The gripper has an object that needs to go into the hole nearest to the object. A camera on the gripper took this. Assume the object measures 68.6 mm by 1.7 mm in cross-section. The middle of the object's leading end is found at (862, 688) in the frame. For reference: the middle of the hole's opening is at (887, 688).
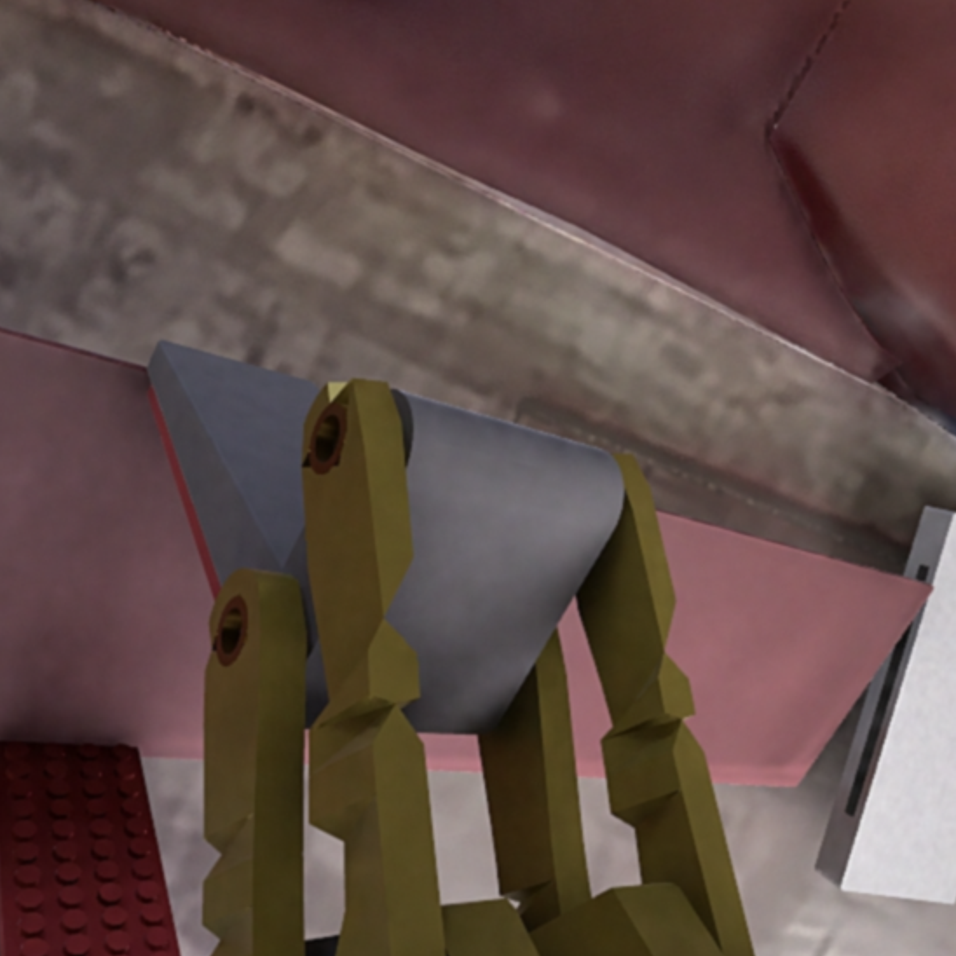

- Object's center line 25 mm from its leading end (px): (803, 679)
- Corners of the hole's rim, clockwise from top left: (920, 562), (930, 565), (853, 818), (844, 812)
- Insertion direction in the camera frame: [0.83, 0.31, 0.47]
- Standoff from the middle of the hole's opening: 9.3 mm
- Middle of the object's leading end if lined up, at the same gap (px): (863, 682)
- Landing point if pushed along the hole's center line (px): (887, 695)

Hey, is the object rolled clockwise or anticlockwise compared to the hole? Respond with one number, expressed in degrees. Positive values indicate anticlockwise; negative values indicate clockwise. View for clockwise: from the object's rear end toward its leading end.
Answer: -22

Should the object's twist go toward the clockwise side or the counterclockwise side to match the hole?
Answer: counterclockwise

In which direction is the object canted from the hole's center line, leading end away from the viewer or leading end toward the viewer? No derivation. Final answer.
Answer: Away

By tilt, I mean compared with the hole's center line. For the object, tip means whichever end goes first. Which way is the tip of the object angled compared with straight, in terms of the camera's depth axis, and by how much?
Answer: Away from the camera, 10°

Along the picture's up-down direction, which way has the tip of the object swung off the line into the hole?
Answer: Upward

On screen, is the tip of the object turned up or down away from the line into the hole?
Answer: up
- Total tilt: 10°
